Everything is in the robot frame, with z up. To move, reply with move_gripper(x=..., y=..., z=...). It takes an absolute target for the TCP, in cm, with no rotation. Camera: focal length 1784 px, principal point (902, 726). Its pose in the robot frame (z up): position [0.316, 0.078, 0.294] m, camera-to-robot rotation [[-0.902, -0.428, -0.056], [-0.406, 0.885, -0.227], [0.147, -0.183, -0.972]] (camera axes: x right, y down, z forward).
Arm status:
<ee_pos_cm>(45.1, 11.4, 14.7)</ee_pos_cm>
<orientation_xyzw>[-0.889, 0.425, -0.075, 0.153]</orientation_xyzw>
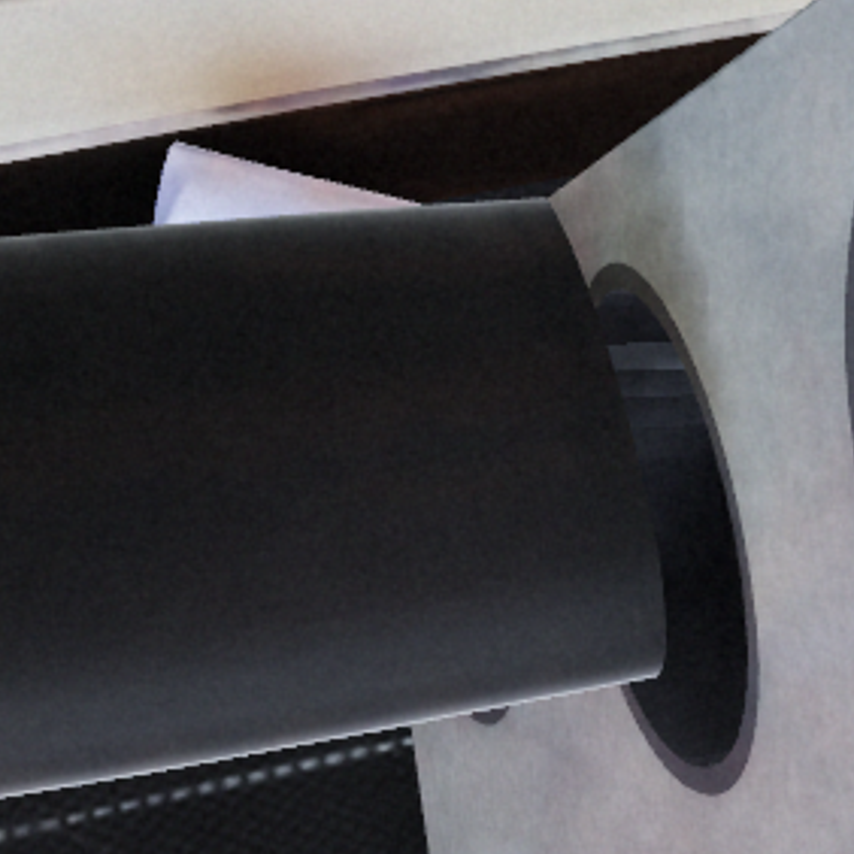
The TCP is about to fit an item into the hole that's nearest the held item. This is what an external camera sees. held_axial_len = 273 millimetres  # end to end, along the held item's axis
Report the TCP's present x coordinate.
45.1 cm
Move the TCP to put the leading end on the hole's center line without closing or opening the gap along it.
move_gripper(x=44.8, y=12.1, z=14.2)
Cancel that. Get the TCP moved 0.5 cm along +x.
move_gripper(x=45.6, y=11.4, z=14.7)
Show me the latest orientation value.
[-0.889, 0.425, -0.075, 0.153]
